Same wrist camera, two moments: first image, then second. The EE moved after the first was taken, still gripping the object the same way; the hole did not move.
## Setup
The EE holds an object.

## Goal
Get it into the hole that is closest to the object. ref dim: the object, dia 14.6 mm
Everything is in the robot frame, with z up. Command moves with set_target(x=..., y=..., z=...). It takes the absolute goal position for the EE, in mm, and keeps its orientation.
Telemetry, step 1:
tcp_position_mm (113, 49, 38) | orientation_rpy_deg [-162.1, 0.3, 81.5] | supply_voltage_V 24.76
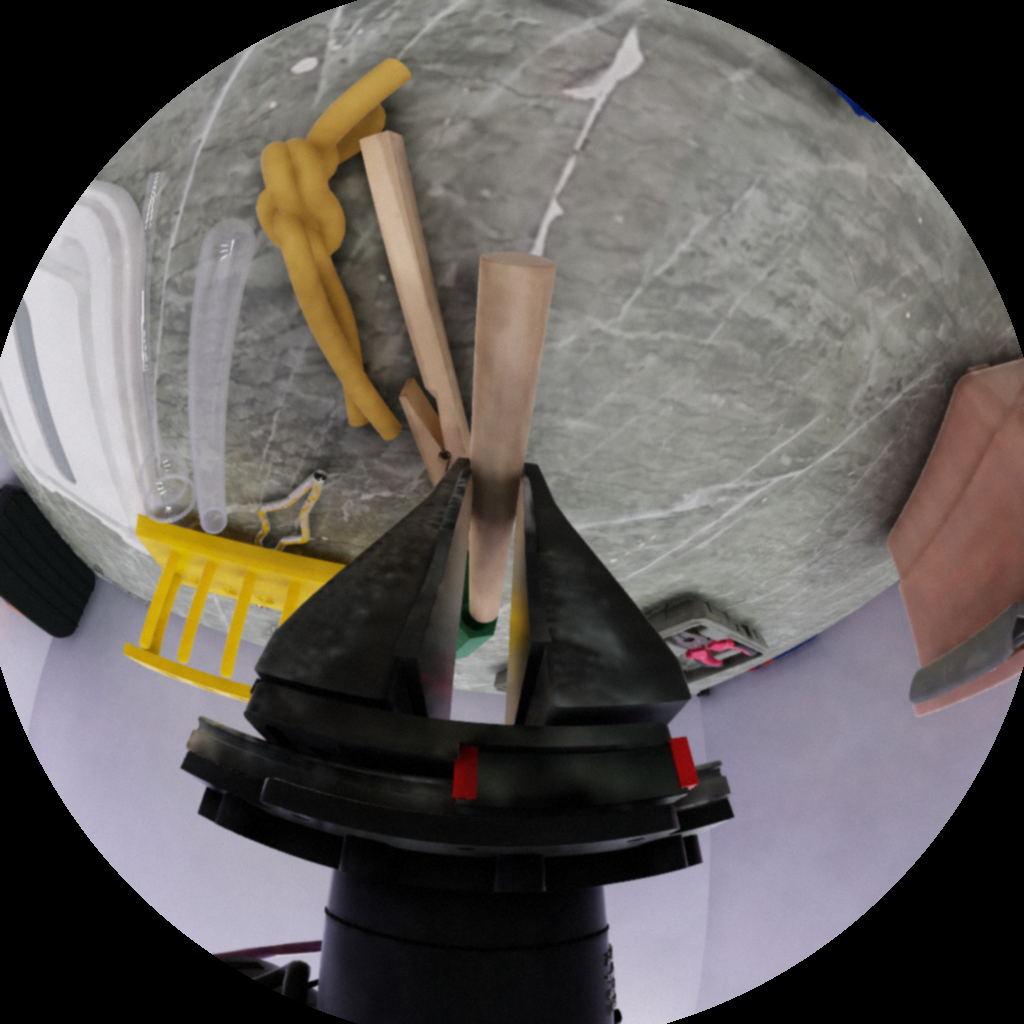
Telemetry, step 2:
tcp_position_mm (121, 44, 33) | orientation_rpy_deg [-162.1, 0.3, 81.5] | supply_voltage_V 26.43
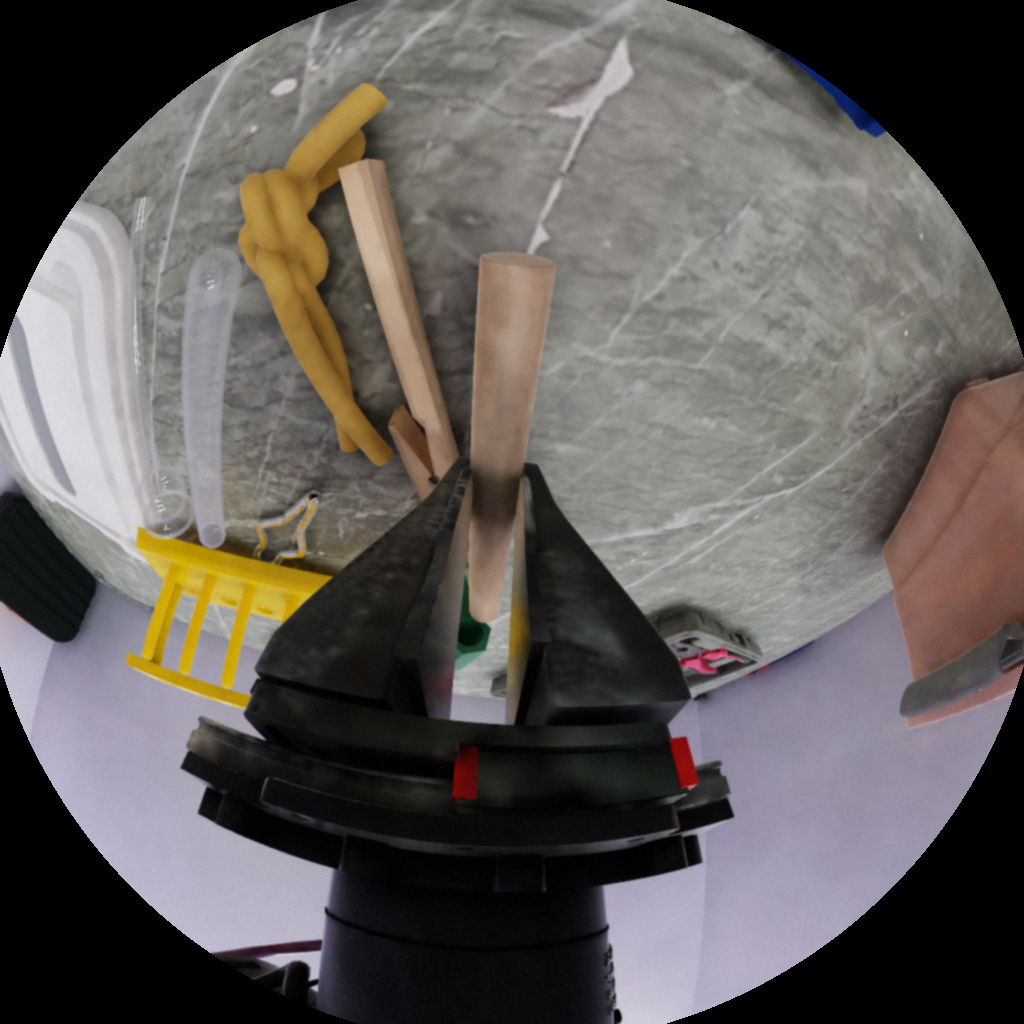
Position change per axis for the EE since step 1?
(8, -5, -5)

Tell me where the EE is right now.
(121, 44, 33)

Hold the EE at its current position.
set_target(x=121, y=44, z=33)
